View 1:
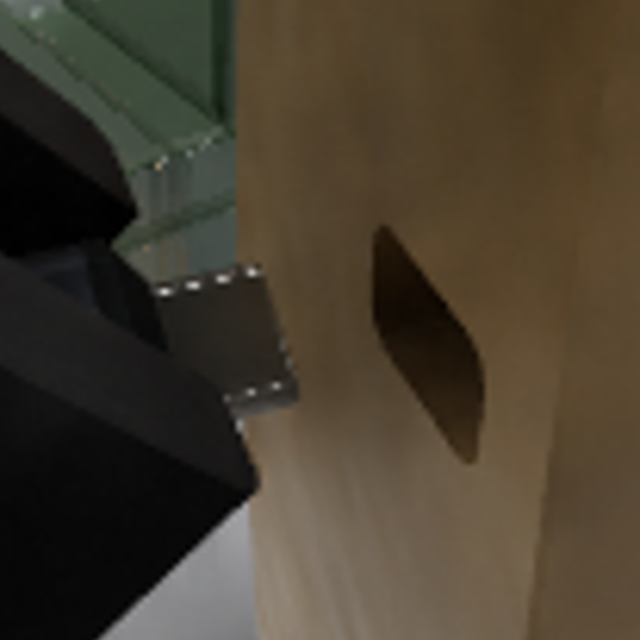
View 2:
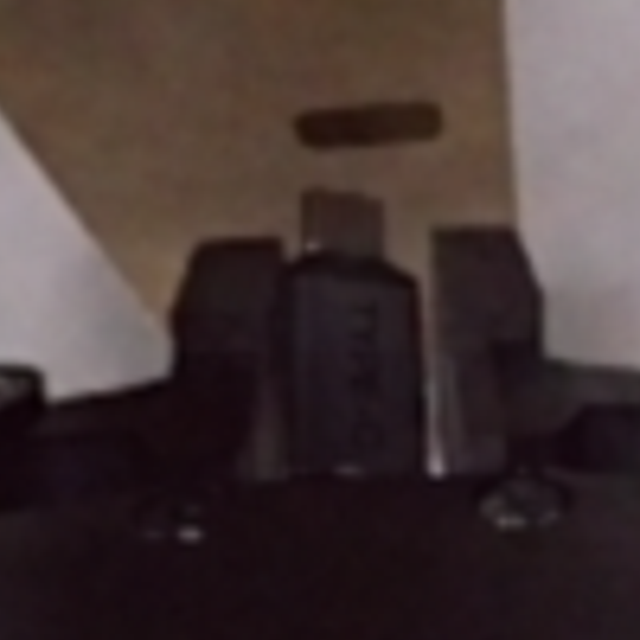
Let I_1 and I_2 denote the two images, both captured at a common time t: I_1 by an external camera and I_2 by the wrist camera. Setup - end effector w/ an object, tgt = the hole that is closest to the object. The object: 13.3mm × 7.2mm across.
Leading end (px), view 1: (276, 332)
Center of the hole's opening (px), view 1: (422, 341)
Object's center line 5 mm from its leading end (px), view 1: (190, 353)
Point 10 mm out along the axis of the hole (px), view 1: (253, 384)
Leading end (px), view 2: (342, 196)
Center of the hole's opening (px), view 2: (368, 126)
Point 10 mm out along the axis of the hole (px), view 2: (372, 220)
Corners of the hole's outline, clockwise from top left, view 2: (287, 112), (439, 97), (446, 139), (302, 153)
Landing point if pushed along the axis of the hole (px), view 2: (340, 124)
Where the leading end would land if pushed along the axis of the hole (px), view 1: (404, 301)
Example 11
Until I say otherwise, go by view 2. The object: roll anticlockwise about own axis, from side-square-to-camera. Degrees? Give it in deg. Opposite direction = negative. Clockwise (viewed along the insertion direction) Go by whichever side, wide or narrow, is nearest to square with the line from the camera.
-24
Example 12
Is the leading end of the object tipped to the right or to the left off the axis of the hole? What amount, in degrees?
0°
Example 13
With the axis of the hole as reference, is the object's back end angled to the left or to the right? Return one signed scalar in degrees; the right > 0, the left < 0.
0
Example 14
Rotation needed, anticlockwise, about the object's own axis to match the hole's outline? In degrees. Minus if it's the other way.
32
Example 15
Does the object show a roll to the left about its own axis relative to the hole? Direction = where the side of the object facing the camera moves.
No
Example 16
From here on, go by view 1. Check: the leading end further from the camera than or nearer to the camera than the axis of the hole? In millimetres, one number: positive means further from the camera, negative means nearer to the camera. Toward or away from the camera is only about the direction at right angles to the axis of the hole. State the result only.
1
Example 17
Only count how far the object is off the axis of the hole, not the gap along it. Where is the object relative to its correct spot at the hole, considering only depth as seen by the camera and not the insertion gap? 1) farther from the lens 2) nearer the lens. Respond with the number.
1
